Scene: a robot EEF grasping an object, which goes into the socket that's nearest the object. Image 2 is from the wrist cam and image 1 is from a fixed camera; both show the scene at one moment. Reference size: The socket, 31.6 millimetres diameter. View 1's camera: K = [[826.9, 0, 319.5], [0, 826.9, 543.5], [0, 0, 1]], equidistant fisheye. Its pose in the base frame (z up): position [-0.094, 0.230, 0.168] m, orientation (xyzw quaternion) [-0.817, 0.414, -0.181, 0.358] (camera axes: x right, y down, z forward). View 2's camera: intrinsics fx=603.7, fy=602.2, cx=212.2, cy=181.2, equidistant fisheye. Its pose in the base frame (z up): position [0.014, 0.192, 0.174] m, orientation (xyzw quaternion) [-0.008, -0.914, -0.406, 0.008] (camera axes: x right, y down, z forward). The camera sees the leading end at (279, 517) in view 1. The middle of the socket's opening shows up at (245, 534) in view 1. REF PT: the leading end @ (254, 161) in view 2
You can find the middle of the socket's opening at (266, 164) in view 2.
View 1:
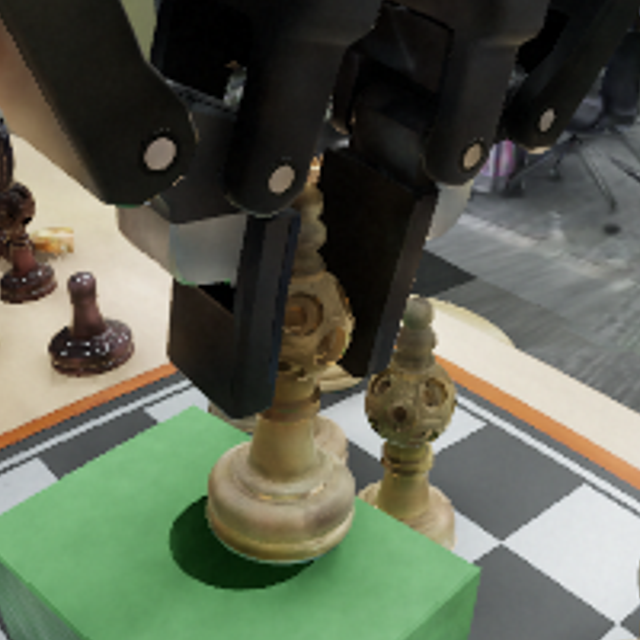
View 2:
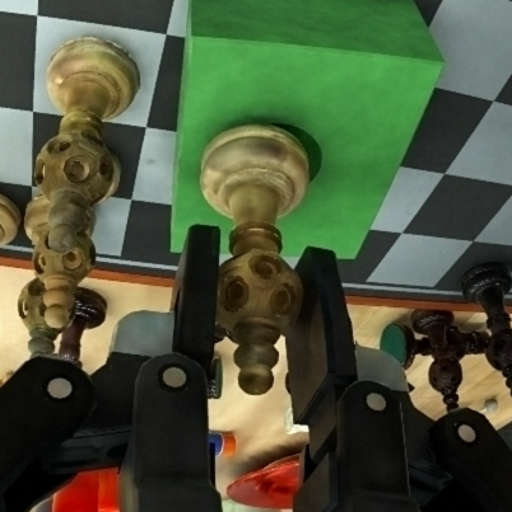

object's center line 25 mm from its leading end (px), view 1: (284, 411)
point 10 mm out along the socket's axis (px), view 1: (242, 496)
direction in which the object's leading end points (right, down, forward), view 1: [-0.06, 0.75, 0.66]
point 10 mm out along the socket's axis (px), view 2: (269, 190)
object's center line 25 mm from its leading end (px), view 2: (256, 232)
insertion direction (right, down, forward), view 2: [-0.02, -0.74, 0.67]
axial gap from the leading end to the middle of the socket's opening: 5 mm
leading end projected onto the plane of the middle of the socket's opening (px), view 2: (253, 149)
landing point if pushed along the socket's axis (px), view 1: (280, 535)
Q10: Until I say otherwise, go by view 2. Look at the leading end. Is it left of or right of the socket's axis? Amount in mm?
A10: 3 mm left
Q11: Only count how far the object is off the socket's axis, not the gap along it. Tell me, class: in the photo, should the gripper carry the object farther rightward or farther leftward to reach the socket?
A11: It should carry it farther rightward.
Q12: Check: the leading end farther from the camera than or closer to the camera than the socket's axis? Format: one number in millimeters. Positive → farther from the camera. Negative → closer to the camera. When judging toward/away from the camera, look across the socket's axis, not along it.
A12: -6
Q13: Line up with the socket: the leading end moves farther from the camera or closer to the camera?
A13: farther
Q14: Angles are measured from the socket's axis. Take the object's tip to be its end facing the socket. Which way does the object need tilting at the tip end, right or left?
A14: Left
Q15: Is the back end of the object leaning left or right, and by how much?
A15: Left, 3°
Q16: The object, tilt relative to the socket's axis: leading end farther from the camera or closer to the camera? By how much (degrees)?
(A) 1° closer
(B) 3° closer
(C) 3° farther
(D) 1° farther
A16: C
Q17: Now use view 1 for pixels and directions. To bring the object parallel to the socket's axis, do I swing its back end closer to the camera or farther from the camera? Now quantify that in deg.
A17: 1° closer
